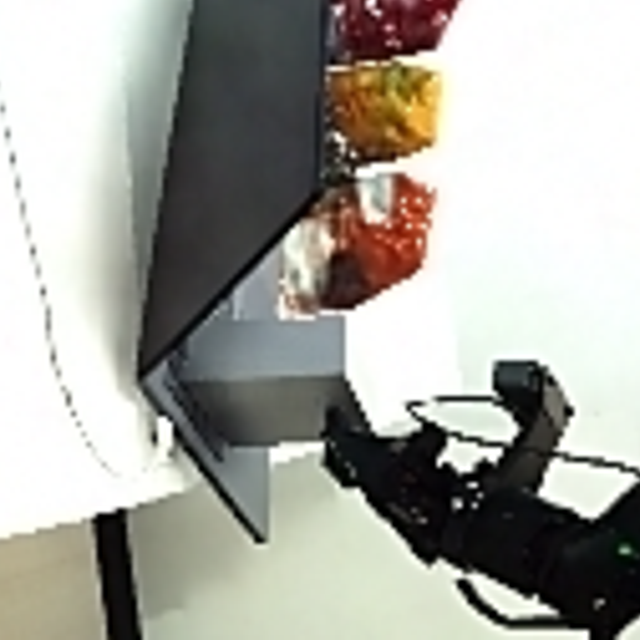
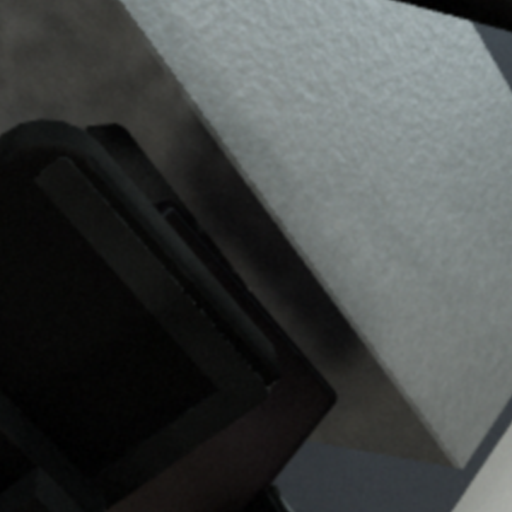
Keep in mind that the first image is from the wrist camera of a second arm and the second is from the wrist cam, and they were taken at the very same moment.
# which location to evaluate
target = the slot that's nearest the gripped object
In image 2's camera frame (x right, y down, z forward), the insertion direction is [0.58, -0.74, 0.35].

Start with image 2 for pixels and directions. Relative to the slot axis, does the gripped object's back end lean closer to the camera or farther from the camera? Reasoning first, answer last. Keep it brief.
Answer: Leading end at (245, 299)
10 mm back along its center line: (199, 353)
If it were straight, that would be at (202, 354)
The difference has a component of 1.6 px farther from the camera
At about 2.8 px/mm, that's 1.6 / 2.8 = 0.6 mm
Its back end leans asin(0.6 / 10) = 3° that way, so its leading end points closer to the camera
So: Farther
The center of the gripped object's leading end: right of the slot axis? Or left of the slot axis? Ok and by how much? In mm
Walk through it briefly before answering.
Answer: Leading end at (245, 299), slot at (184, 232)
Gap along the axis ≈ 3.1 mm
Pushed straight in, it lands at (258, 282)
Its miss has a component of 88.4 px right
Scale that way ≈ 7.39 px/mm
Offset = 88.4 / 7.39 = 12.0 mm
So: 12.0 mm right
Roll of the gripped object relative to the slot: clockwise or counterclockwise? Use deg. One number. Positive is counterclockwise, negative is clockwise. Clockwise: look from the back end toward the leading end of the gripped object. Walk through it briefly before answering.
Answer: Across its leading end, its midline runs from (156, 195) to (327, 395)
Matched to the slot, that would run from (164, 195) to (318, 393)
So it's rolled about 6° counterclockwise
So: +6
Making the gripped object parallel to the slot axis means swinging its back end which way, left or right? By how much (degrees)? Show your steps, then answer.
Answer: Leading end at (245, 299)
10 mm back along its center line: (199, 353)
If it were straight, that would be at (202, 354)
The difference has a component of 2.7 px left
At about 7.59 px/mm, that's 2.7 / 7.59 = 0.4 mm
Its back end leans asin(0.4 / 10) = 2° that way, so its leading end points right
So: 2° right
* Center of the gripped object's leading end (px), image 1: (344, 421)
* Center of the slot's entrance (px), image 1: (327, 411)
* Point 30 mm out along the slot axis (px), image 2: (50, 396)
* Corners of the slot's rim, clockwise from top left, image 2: (80, 126), (121, 122), (283, 333), (240, 329)
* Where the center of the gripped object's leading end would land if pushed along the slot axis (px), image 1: (344, 417)
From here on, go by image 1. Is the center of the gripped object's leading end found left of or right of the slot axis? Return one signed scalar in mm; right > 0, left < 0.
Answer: +9.7
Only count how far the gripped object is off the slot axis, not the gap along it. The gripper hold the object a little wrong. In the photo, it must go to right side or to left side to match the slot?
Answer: Left side
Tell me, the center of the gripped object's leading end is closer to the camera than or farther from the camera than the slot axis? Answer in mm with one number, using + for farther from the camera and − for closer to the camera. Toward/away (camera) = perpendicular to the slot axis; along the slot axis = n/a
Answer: +7.3
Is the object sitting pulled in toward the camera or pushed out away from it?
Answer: Pushed out away from the camera, 7.3 mm.
